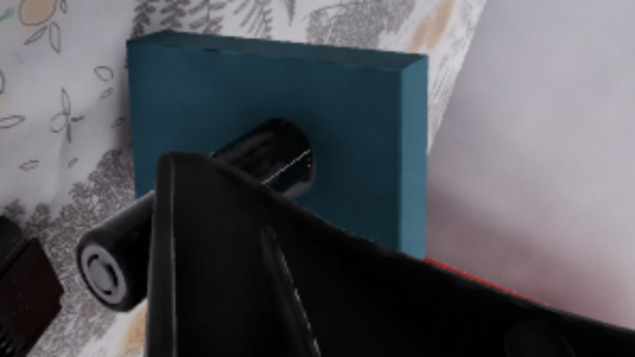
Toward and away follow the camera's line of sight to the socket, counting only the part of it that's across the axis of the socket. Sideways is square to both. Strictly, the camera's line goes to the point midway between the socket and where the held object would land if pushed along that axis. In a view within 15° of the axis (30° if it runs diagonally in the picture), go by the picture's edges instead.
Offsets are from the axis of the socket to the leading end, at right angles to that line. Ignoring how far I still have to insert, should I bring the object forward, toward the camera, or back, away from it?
I should bring it back.
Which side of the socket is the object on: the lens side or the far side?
the lens side
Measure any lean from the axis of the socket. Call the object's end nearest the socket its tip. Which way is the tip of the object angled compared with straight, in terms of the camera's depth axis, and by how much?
Toward the camera, 9°
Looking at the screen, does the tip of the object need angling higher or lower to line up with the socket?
Lower
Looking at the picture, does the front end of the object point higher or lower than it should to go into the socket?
higher
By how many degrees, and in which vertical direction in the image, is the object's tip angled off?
2° up
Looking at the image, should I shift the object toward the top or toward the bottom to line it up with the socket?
Shift it toward the bottom of the image.
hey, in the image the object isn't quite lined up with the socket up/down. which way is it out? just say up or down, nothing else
up
